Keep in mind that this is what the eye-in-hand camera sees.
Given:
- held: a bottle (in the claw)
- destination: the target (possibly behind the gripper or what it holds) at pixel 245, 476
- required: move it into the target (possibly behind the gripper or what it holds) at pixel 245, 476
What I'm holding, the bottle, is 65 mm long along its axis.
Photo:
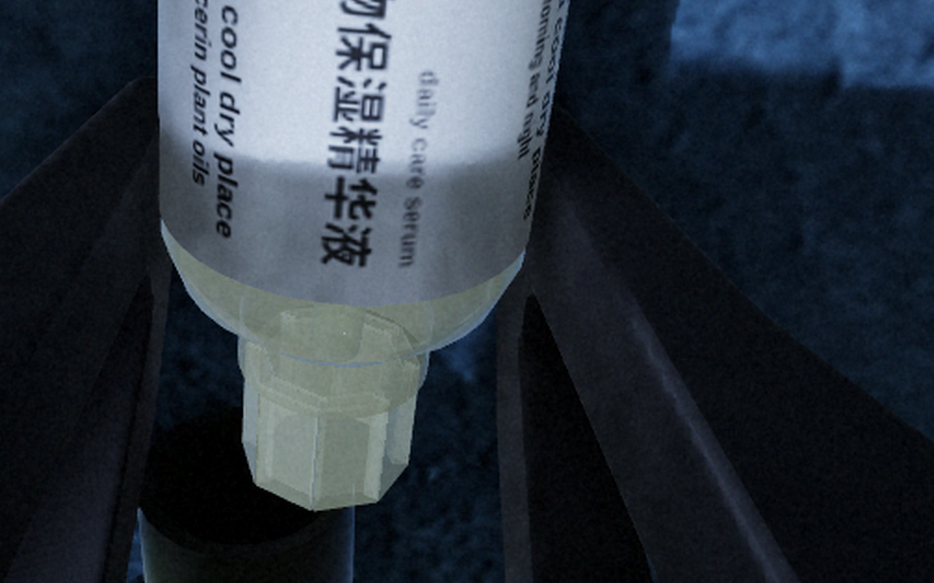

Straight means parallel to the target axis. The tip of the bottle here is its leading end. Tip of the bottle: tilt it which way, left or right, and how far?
4° to the right
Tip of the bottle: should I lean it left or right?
Right.
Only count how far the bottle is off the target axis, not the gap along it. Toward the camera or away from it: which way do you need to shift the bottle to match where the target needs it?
Toward
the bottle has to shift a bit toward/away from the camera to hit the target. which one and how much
toward, 0.9 mm
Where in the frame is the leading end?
x=324, y=452
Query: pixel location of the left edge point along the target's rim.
x=151, y=479
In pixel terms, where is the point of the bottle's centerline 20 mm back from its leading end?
x=341, y=249
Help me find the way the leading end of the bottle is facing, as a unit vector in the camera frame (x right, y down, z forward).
[-0.07, 0.87, 0.48]
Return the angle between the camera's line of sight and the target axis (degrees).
48
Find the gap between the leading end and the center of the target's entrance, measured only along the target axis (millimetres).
1.5
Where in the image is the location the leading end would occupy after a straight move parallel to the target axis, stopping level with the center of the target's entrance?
x=324, y=465
